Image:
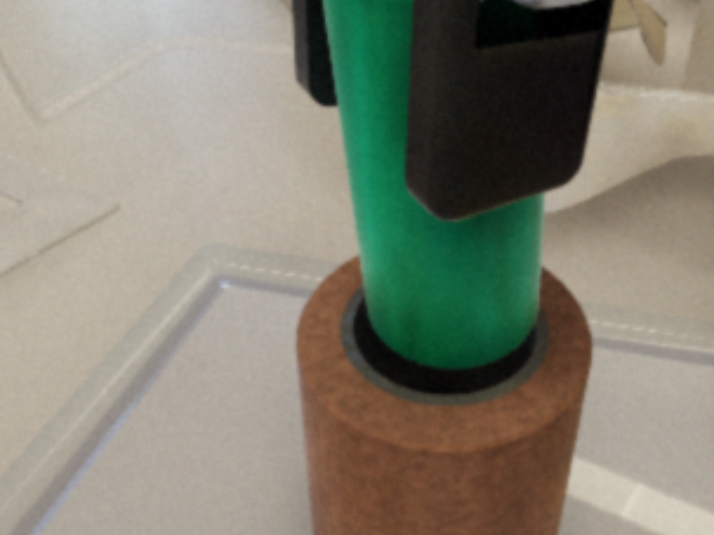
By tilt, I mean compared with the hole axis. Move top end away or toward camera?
away
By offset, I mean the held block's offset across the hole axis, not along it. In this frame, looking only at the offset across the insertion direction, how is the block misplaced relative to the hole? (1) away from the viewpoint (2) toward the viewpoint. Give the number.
1
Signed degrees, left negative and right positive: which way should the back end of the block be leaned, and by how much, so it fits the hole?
+3°
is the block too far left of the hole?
no
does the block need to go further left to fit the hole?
yes
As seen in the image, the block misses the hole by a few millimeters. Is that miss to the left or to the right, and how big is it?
To the right, 1.0 mm
